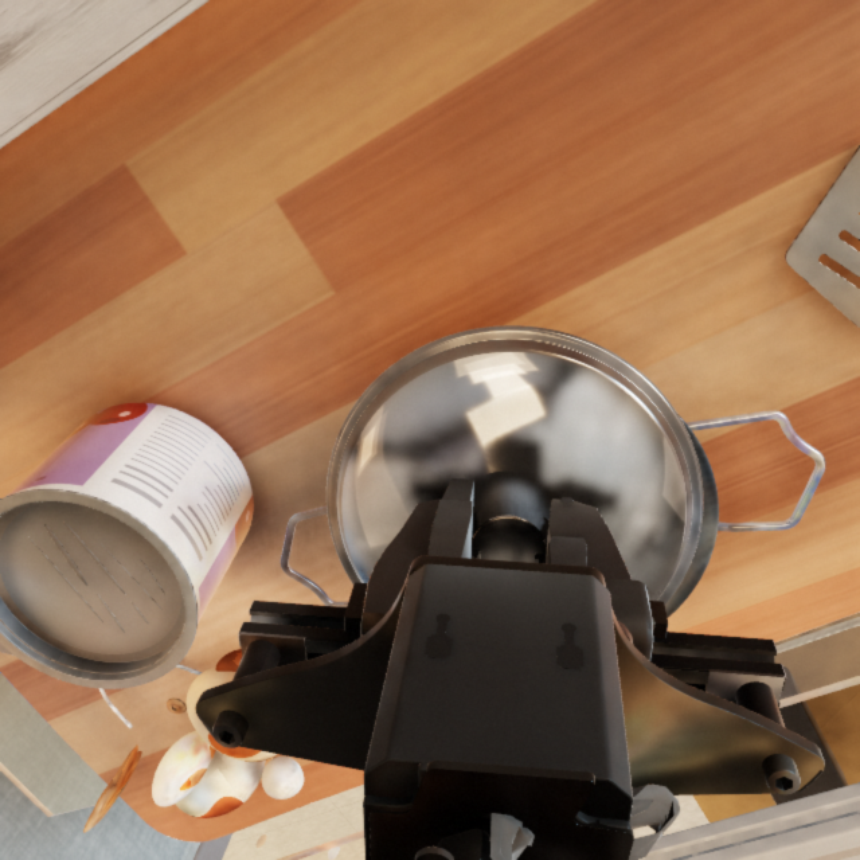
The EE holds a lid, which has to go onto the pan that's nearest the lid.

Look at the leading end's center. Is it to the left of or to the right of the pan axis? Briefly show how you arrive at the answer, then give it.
Leading end at [510, 507], pan at [531, 524]
Gap along the axis ≈ 16.6 mm
Pushed straight on, it lands at [512, 473]
Its miss has a component of 21.0 px to the left
Scale that way ≈ 3.81 px/mm
Offset = 21.0 / 3.81 = 5.5 mm
So: left
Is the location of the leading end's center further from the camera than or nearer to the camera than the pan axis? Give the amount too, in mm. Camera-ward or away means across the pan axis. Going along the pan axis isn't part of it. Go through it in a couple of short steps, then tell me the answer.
Leading end at [510, 507], pan at [531, 524]
Gap along the axis ≈ 16.6 mm
Pushed straight on, it lands at [512, 473]
Its miss has a component of 49.6 px nearer to the camera
Scale that way ≈ 3.25 px/mm
Offset = 49.6 / 3.25 = 15.3 mm
So: nearer, 15.3 mm
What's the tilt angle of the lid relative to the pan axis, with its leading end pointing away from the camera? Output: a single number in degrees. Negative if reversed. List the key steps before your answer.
Leading end at [510, 507]
20 mm back along its center line: [508, 544]
If it were straight, that would be at [507, 554]
The difference has a component of 9.8 px nearer to the camera
At about 3.73 px/mm, that's 9.8 / 3.73 = 2.6 mm
Its rear end leans asin(2.6 / 20) = 7° that way, so its leading end points further from the camera
So: 7
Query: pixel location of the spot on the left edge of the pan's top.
[352, 515]
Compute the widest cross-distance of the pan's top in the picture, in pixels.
366 px
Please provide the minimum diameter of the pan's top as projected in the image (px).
308 px
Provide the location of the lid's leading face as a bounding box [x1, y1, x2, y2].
[327, 325, 702, 666]
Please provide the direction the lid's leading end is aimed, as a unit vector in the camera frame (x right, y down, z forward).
[0.11, -0.33, 0.94]
